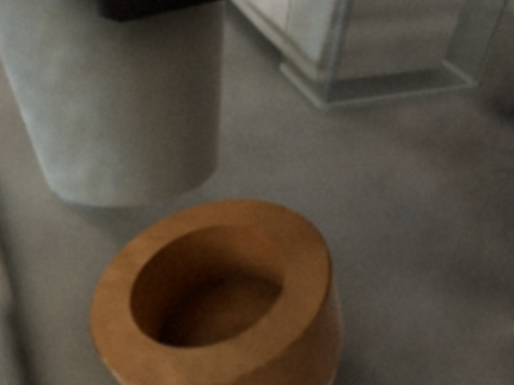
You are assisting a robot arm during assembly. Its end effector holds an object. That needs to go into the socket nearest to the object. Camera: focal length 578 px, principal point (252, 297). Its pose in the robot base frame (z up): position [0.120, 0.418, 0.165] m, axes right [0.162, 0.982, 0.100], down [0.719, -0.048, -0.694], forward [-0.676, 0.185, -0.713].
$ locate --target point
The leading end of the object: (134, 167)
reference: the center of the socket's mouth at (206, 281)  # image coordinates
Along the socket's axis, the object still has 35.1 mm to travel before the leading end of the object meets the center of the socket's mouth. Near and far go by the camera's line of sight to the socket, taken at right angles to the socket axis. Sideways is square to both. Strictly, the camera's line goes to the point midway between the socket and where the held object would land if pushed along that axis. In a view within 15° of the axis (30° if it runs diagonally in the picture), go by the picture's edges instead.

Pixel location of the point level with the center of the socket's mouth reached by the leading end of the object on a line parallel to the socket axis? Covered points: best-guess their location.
(186, 276)

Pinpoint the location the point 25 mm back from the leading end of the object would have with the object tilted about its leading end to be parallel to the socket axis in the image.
(82, 57)

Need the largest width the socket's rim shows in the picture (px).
163 px

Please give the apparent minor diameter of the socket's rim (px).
113 px

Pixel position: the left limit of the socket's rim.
(131, 315)

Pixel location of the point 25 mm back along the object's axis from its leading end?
(115, 44)

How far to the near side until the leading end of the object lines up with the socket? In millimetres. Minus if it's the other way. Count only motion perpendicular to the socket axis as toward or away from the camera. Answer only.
4.6

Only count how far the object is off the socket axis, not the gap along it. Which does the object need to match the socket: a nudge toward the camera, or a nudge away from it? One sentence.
It needs a nudge toward the camera.

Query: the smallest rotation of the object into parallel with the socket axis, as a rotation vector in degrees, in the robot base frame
[14, 9, 3]

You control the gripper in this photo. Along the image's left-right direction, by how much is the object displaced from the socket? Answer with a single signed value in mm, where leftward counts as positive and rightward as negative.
+4.0 mm

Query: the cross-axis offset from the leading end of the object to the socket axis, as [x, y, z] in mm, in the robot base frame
[3.7, 4.6, 1.6]

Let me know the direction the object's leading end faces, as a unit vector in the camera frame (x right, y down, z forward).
[0.02, 0.79, 0.61]

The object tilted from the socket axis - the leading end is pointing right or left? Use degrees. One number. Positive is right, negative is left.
-15.3

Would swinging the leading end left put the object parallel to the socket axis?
no

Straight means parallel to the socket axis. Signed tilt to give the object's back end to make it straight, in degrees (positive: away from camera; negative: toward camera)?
-6.4°

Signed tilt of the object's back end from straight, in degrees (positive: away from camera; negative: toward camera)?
+6.4°

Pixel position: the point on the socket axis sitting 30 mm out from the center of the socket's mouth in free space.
(165, 189)

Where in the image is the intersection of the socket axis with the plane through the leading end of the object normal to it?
(157, 171)
